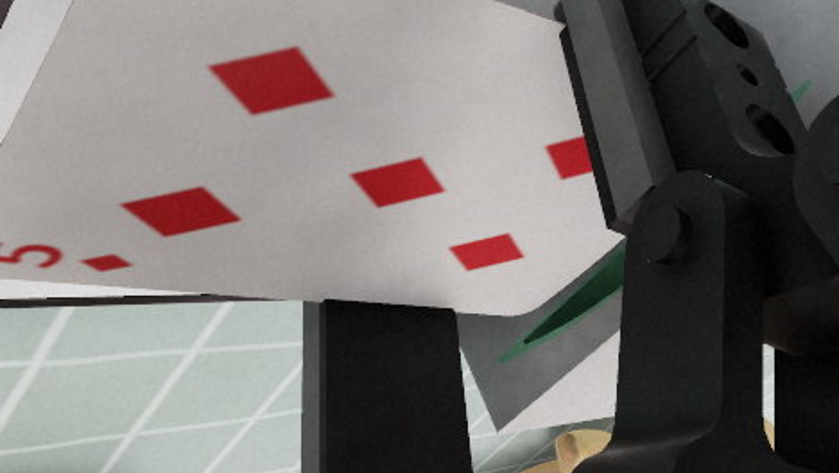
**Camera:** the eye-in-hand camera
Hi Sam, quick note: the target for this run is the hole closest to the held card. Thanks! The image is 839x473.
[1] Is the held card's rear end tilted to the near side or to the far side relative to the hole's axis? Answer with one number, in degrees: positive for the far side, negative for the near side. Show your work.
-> Leading end at [635, 220]
50 mm back along its center line: [344, 167]
If it were straight, that would be at [357, 206]
The difference has a component of 16.4 px to the far side
At about 5.17 px/mm, that's 16.4 / 5.17 = 3.2 mm
Its rear end leans asin(3.2 / 50) = 4° that way, so its leading end points to the near side
Answer: 4
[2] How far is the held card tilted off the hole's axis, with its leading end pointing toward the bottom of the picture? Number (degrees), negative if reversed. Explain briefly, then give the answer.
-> Leading end at [635, 220]
50 mm back along its center line: [344, 167]
If it were straight, that would be at [357, 206]
The difference has a component of 38.9 px toward the top of the picture
At about 8.71 px/mm, that's 38.9 / 8.71 = 4.5 mm
Its rear end leans asin(4.5 / 50) = 5° that way, so its leading end points toward the bottom of the picture
Answer: 5
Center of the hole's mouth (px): [643, 250]
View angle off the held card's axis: 43°
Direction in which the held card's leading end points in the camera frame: [0.71, 0.13, 0.69]
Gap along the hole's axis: 1.4 mm
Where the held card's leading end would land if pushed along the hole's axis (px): [641, 221]
